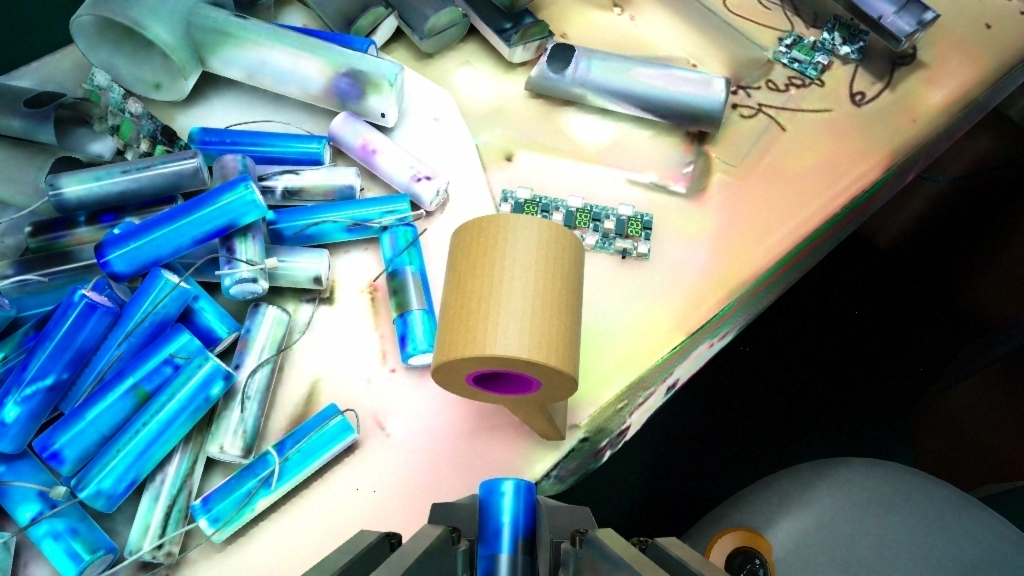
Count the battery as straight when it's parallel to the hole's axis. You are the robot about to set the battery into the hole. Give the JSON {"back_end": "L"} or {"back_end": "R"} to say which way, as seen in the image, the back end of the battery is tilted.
{"back_end": "R"}
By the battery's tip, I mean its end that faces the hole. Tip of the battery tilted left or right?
Left
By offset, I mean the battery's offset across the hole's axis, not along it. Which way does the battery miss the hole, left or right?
right
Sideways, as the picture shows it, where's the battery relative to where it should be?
Too far right
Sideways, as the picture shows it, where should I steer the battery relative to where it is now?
Further left
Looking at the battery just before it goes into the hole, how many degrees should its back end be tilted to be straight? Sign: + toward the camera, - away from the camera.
-3°
